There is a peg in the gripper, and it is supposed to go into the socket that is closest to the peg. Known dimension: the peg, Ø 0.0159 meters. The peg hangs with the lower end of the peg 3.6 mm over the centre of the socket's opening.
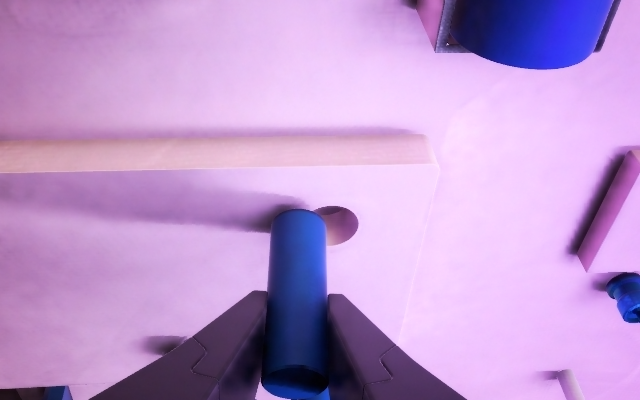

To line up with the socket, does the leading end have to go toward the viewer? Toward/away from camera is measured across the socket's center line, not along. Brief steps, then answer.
Leading end at [298, 226], socket at [329, 226]
Gap along the axis ≈ 3.6 mm
Pushed straight in, it lands at [297, 217]
Its miss has a component of 12.6 px toward the viewer
Scale that way ≈ 2.35 px/mm
Offset = 12.6 / 2.35 = 5.4 mm
Answer: No

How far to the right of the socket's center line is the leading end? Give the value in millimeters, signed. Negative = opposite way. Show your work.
Leading end at [298, 226], socket at [329, 226]
Gap along the axis ≈ 3.6 mm
Pushed straight in, it lands at [297, 217]
Its miss has a component of 30.6 px to the left
Scale that way ≈ 3.37 px/mm
Offset = 30.6 / 3.37 = 9.1 mm
Answer: -9.1

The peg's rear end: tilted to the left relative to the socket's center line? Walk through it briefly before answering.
Leading end at [298, 226]
30 mm back along its center line: [296, 313]
If it were straight, that would be at [306, 311]
The difference has a component of 9.7 px to the left
At about 3.94 px/mm, that's 9.7 / 3.94 = 2.5 mm
Its rear end leans asin(2.5 / 30) = 5° that way, so its leading end points to the right
Answer: Yes

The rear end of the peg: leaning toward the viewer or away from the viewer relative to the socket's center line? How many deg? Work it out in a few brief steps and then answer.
If it were straight, the peg would be seen about 46° from end-on
It's seen about 47° from end-on
Its rear end leans 47 - 46 = 1° away from the viewer, so its leading end points toward the viewer
Answer: 1° away
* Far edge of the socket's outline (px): [331, 246]
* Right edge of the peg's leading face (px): [326, 225]
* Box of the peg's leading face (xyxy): [271, 207, 326, 244]
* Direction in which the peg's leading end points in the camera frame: [-0.01, -0.71, 0.71]
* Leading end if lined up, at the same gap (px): [330, 235]
